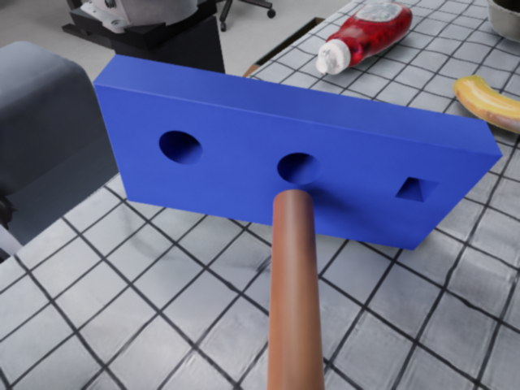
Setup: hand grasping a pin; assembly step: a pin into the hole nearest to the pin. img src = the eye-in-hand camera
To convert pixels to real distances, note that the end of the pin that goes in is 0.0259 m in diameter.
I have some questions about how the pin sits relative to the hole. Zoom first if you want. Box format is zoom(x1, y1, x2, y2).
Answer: zoom(190, 110, 410, 330)
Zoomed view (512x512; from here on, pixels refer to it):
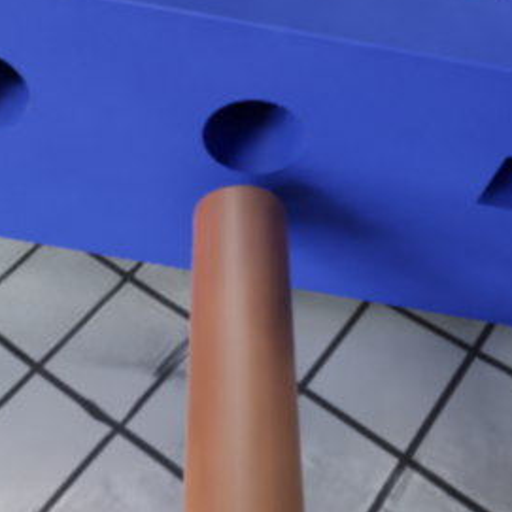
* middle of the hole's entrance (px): [253, 138]
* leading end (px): [239, 213]
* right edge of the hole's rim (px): [306, 142]
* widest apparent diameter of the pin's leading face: 92 px
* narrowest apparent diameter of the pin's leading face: 58 px
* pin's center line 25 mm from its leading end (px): [240, 286]
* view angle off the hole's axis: 45°
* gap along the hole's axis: 12 mm
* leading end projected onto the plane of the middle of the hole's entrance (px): [242, 181]
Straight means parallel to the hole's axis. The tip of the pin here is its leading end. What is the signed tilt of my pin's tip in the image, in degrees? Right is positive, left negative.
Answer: -4°
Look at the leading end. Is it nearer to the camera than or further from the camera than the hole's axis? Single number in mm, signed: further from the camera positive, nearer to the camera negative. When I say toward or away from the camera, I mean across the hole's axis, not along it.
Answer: 18
